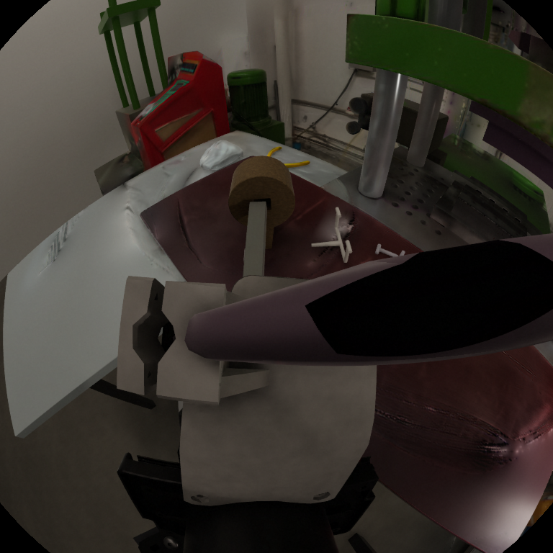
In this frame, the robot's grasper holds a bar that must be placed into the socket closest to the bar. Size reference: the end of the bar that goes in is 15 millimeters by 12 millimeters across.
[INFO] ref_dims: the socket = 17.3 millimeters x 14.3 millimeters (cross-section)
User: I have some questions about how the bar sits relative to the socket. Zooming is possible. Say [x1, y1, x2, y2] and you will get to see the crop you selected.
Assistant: [200, 140, 300, 240]
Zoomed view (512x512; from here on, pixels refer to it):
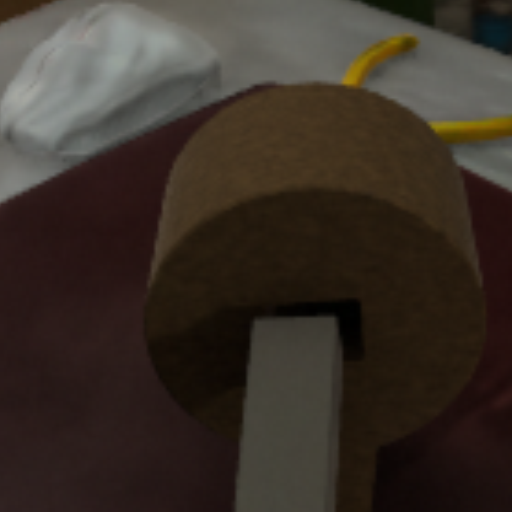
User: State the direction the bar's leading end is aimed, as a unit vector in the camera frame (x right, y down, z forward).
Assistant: [0.02, -0.93, 0.38]
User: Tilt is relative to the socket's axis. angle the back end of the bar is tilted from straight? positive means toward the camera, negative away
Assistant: -14°
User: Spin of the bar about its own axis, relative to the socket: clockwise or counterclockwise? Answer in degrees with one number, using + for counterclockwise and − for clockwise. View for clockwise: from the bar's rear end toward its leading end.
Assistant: 2
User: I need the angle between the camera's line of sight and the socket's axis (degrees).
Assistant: 37
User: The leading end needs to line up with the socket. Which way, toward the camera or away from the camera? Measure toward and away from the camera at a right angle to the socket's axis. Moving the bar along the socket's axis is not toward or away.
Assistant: Away
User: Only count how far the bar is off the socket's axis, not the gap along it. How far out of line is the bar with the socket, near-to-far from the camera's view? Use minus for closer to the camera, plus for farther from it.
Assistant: -3.1 mm
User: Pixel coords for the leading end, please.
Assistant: [298, 336]
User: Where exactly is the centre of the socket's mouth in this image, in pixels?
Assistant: [315, 333]
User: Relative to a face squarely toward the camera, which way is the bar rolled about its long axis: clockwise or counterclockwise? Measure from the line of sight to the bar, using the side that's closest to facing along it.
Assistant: Counterclockwise
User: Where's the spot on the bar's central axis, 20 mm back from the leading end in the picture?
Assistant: [291, 427]
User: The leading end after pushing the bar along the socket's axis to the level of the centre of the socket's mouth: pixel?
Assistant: [299, 319]
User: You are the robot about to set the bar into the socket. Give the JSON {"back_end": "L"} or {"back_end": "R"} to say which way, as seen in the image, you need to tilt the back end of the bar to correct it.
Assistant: {"back_end": "R"}
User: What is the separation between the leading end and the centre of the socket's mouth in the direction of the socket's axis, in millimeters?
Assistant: 5.3
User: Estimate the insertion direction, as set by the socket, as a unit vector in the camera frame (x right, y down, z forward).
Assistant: [-0.04, -0.80, 0.59]
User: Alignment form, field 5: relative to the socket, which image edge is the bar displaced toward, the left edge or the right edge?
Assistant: Left edge
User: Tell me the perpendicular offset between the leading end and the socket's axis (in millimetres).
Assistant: 4.3
